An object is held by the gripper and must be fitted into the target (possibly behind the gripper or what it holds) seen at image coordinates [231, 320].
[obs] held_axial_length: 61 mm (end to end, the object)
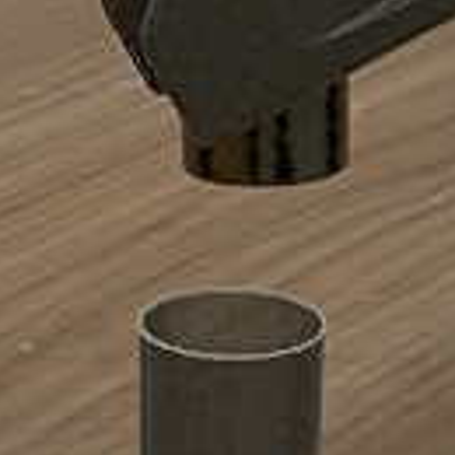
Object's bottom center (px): (265, 167)
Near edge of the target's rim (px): (230, 355)
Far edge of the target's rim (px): (232, 289)
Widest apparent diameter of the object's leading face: 167 px
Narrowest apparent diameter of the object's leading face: 43 px
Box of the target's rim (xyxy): [142, 289, 321, 354]
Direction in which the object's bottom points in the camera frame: [0.06, 0.94, 0.34]
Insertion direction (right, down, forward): [0.03, 0.92, 0.38]
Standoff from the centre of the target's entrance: 17.1 mm
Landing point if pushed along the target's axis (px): (261, 332)
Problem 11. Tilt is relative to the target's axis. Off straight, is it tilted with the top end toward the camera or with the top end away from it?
Top away
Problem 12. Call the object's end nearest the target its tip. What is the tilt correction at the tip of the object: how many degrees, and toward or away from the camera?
3° away from the camera
